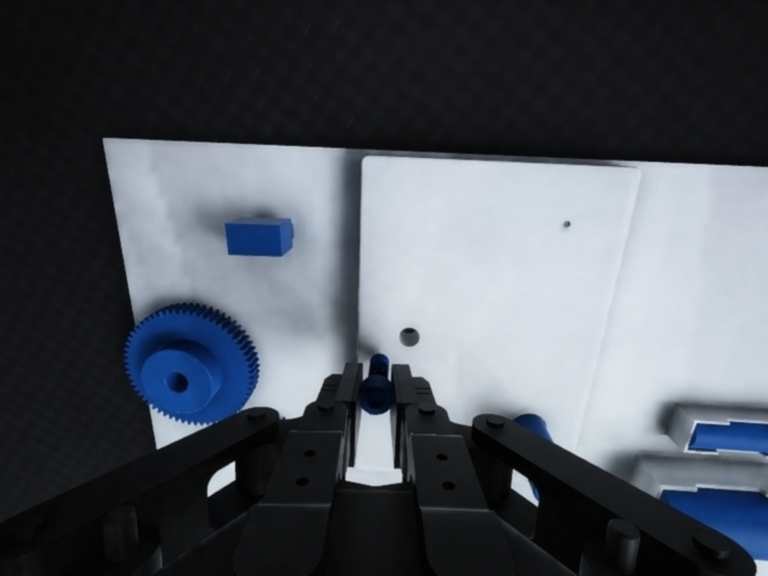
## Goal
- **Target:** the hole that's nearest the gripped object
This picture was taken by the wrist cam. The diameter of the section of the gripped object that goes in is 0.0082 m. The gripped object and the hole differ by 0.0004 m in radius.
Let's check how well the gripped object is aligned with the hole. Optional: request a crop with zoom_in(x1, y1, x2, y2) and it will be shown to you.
zoom_in(330, 290, 460, 420)
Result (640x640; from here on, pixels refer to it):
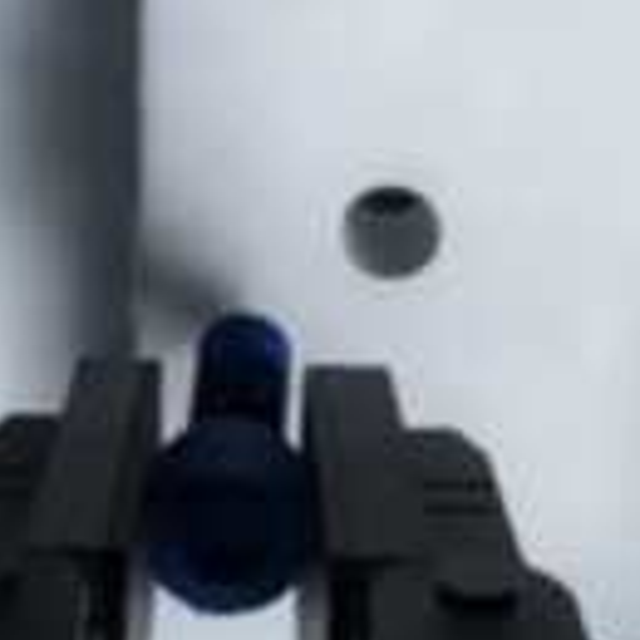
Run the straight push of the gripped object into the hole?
No. Move the gripped object 12.2 mm right and 9.9 mm towards the camera. Then guide it straight in.
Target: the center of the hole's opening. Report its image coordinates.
(389, 233)
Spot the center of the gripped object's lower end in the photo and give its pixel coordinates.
(244, 351)
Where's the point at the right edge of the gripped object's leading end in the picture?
(291, 354)
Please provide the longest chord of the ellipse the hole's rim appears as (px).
101
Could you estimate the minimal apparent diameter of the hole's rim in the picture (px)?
91
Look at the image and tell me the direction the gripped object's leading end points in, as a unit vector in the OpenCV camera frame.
[0.04, -0.34, 0.94]
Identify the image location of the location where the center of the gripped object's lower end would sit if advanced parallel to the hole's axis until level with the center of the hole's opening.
(248, 323)
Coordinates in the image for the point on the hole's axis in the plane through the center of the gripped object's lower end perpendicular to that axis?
(389, 259)
